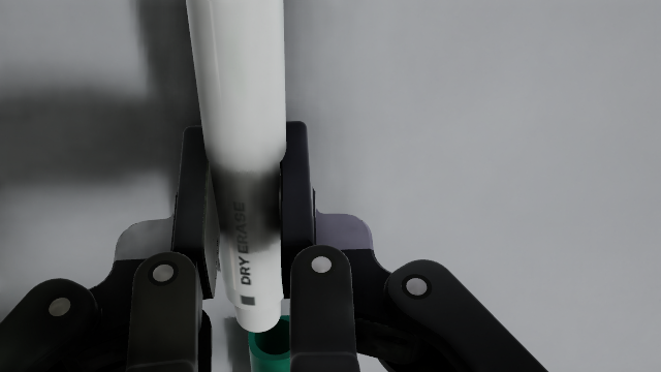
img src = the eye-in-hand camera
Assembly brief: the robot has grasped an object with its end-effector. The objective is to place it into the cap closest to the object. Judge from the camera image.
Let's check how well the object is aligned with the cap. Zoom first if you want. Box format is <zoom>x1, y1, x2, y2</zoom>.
<zoom>140, 122, 390, 372</zoom>
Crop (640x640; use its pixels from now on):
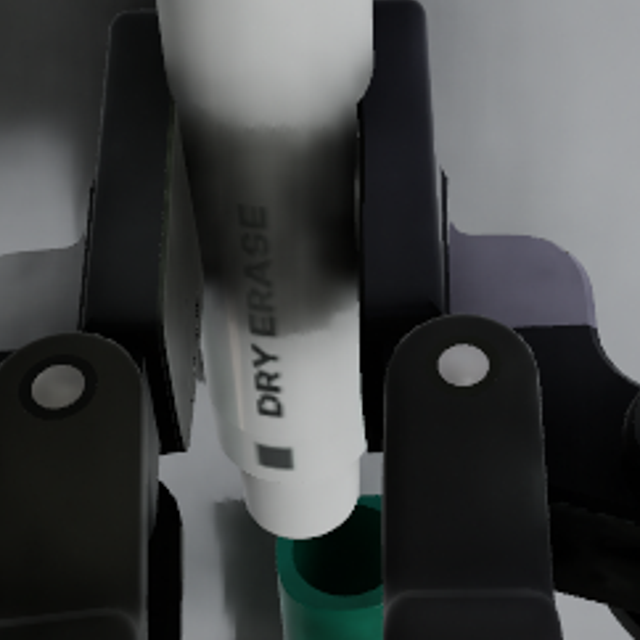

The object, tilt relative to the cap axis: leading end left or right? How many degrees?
0 degrees

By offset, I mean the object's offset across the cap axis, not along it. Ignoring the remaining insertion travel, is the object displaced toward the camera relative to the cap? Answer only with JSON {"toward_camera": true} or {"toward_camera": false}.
{"toward_camera": true}

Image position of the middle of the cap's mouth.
(347, 548)

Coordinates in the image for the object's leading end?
(302, 495)

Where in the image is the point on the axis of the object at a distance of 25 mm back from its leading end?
(291, 353)

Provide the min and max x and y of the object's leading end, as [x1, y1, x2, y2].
[244, 449, 359, 543]

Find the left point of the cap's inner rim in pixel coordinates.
(291, 553)

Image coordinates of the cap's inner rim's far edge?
(343, 503)

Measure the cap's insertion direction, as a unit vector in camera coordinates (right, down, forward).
[-0.03, 0.73, 0.68]

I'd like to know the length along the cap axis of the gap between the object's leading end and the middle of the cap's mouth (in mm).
23.4

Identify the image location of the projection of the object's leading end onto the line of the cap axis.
(341, 436)

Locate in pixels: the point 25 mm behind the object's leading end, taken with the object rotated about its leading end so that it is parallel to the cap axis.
(291, 353)

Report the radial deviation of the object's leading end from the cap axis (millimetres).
9.6
